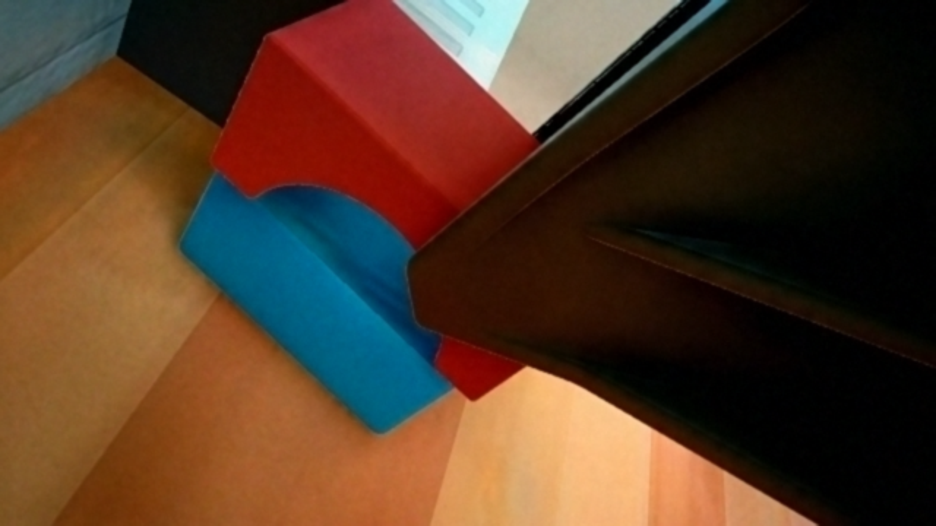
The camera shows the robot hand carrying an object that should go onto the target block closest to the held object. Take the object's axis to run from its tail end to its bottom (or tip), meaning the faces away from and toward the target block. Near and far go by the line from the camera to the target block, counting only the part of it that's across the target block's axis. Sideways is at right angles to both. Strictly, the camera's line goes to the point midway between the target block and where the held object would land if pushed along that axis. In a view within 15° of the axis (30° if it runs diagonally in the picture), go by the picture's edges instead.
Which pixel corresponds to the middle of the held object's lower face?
(387, 242)
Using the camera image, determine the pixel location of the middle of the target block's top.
(384, 236)
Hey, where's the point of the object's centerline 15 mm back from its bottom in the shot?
(428, 195)
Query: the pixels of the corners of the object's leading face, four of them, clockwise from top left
(206, 163), (313, 100), (531, 304), (472, 405)
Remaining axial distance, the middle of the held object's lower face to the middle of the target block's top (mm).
2.2 mm
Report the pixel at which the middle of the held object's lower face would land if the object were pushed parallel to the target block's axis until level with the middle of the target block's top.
(381, 248)
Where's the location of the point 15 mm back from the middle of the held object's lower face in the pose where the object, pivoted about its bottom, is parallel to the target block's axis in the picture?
(429, 195)
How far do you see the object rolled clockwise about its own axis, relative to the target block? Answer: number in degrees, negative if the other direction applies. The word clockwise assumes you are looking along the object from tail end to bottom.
-1
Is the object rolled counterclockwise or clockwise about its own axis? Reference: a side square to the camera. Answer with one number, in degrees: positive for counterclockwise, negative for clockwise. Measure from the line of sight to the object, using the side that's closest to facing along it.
-3
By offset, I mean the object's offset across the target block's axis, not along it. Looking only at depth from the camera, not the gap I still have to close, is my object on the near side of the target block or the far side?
It's on the near side.
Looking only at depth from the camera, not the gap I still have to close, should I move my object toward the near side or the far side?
Toward the far side.
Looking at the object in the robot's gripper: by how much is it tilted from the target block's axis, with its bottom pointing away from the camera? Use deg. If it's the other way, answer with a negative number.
1
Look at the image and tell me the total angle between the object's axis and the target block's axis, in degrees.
1
